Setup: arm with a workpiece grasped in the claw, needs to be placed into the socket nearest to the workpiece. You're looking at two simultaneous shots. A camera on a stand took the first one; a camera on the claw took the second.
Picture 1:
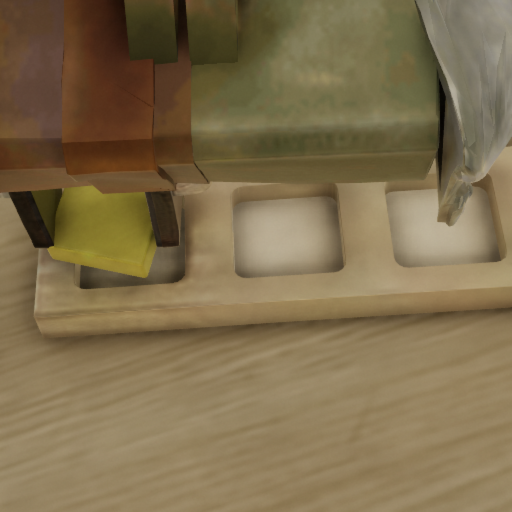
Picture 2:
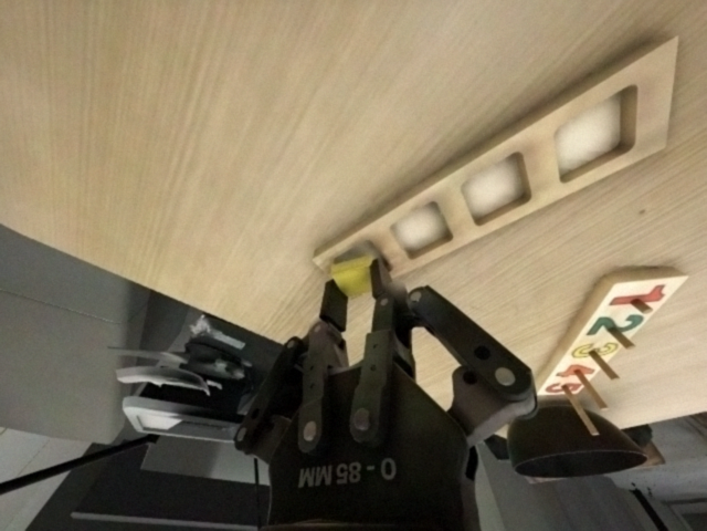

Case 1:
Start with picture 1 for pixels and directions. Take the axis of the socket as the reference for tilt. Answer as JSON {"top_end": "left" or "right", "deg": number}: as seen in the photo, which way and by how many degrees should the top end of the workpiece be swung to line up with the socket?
{"top_end": "right", "deg": 3}
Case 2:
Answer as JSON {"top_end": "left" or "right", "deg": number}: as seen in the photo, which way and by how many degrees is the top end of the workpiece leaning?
{"top_end": "left", "deg": 3}
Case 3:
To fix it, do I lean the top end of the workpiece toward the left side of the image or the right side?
Right side
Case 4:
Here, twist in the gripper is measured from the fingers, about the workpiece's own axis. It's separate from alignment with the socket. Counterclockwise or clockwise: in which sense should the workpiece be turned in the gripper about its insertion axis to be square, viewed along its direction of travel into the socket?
Counterclockwise
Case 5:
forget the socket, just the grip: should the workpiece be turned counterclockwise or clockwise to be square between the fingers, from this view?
counterclockwise
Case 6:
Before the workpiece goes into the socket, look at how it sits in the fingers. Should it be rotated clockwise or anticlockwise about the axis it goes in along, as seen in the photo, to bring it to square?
It should be rotated anticlockwise.
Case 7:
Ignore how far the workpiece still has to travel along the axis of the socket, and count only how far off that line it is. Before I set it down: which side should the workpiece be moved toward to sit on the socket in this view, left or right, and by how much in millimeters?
Right, 5 millimeters
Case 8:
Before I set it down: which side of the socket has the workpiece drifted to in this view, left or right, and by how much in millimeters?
Left, 5 millimeters
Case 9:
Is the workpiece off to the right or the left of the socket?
It's off to the left.
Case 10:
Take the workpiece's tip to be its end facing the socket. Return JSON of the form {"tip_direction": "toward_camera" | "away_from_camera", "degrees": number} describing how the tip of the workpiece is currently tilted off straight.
{"tip_direction": "away_from_camera", "degrees": 8}
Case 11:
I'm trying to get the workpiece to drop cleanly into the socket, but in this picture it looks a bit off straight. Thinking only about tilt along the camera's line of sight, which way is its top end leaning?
Toward the camera
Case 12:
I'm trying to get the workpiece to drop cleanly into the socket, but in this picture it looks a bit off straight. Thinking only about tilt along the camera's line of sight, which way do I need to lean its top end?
Away from the camera
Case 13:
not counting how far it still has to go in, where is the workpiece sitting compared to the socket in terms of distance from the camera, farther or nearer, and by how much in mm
farther, 2 mm
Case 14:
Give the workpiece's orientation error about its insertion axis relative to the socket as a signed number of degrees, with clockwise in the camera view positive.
17°
